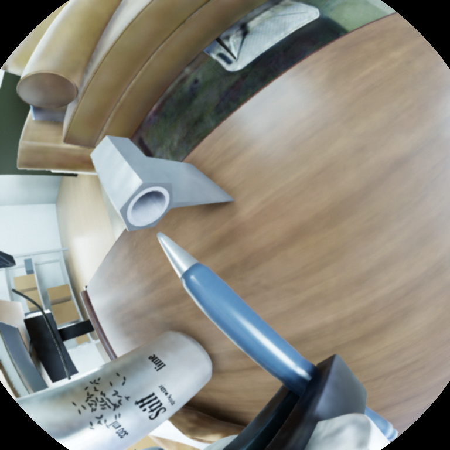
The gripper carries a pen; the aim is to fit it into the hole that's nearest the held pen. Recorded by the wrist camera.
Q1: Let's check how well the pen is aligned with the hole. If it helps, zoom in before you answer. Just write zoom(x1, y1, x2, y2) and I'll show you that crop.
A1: zoom(70, 150, 260, 340)
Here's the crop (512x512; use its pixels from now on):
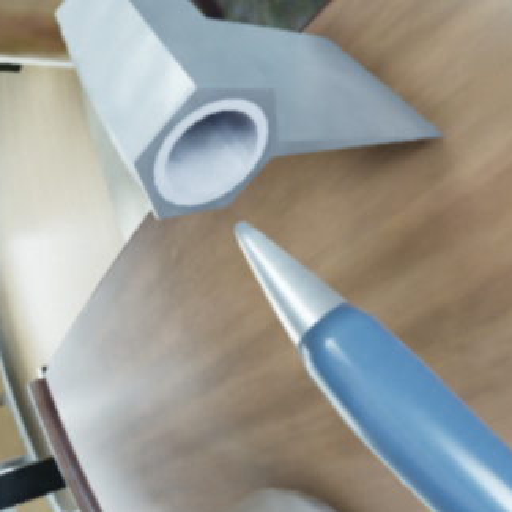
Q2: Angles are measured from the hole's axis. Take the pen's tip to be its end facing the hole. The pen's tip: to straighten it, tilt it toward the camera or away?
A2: Away, by 6°.
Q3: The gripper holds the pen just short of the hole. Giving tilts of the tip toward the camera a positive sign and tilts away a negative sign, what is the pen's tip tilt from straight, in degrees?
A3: +6°
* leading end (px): [237, 223]
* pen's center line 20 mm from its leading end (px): [356, 362]
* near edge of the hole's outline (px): [192, 124]
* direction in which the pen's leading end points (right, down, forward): [-0.69, -0.68, 0.26]
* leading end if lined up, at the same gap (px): [253, 206]
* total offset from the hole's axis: 2.7 mm
